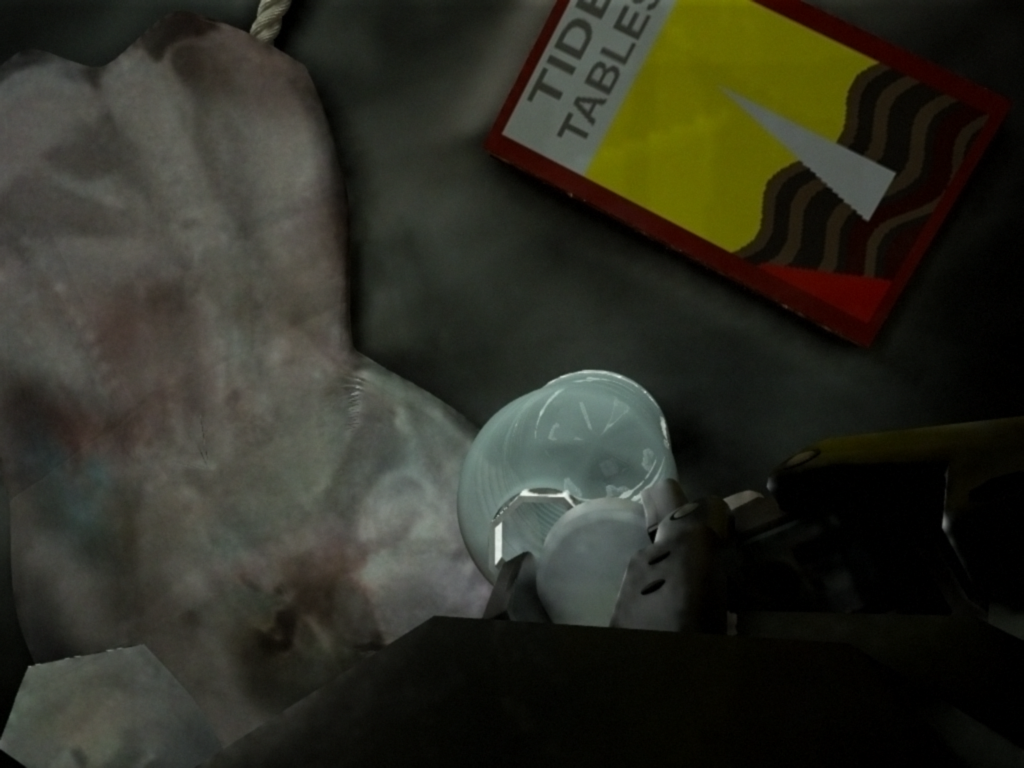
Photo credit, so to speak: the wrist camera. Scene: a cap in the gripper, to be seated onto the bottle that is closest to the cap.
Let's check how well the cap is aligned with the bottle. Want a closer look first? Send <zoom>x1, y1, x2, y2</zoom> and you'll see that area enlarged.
<zoom>350, 298, 820, 768</zoom>
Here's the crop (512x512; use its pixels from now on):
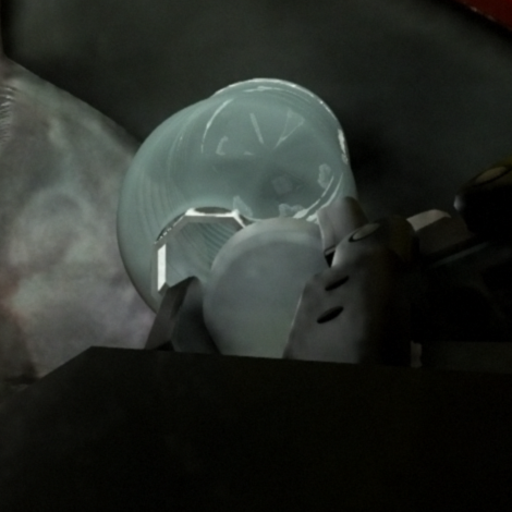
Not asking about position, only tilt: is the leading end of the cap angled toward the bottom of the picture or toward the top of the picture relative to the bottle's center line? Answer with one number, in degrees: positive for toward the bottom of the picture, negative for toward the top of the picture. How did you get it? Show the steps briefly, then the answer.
Leading end at [285, 292]
10 mm back along its center line: [284, 310]
If it were straight, that would be at [283, 307]
The difference has a component of 2.4 px toward the bottom of the picture
At about 5.51 px/mm, that's 2.4 / 5.51 = 0.4 mm
Its back end leans asin(0.4 / 10) = 2° that way, so its leading end points toward the top of the picture
=> -2
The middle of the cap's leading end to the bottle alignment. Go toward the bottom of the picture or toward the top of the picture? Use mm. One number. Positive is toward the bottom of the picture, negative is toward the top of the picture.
-2.1
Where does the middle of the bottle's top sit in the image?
[208, 273]
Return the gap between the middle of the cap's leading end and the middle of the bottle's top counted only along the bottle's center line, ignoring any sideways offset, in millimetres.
4.0 mm
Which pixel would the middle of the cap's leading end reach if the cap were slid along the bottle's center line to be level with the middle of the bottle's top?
[285, 287]
